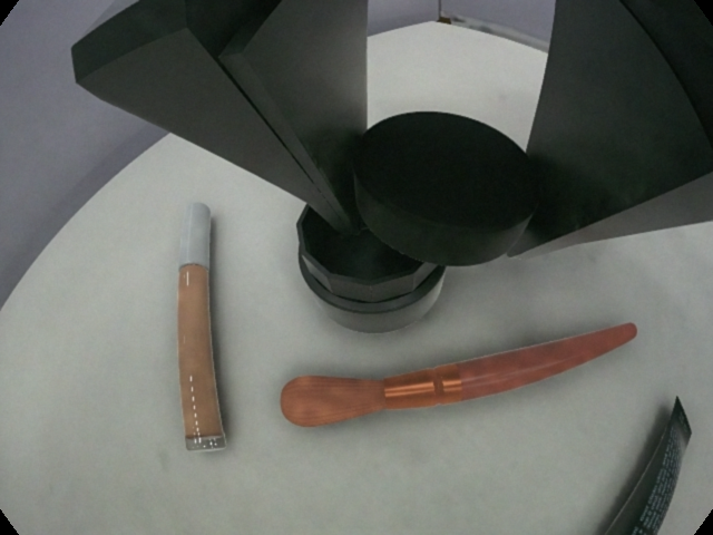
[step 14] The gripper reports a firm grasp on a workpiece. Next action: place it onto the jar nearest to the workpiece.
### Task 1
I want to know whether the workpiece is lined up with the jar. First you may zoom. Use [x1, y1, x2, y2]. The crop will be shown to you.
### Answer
[190, 0, 630, 440]
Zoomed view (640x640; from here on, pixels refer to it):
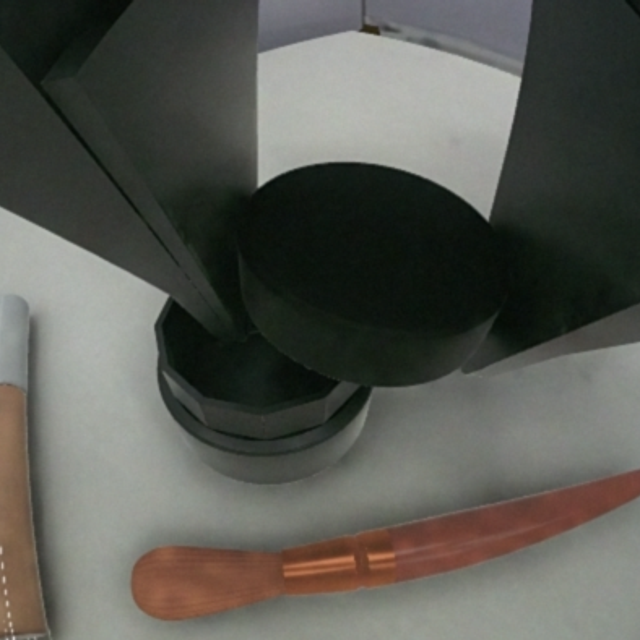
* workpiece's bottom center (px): (367, 281)
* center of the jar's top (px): (261, 318)
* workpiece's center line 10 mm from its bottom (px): (376, 240)
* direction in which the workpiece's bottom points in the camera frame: [0.05, 0.53, 0.84]
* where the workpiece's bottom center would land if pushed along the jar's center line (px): (365, 297)
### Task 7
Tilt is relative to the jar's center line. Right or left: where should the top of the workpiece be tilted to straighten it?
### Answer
left
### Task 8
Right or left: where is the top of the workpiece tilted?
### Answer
right
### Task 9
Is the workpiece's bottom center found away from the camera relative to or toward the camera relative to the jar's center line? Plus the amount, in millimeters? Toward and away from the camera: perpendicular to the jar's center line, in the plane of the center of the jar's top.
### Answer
6 mm away
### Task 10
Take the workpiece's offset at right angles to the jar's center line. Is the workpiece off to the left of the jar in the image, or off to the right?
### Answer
It's off to the right.
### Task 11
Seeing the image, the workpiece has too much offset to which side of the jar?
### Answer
The right
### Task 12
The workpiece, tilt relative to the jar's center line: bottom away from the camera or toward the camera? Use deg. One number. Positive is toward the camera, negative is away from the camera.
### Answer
1
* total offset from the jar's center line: 21 mm
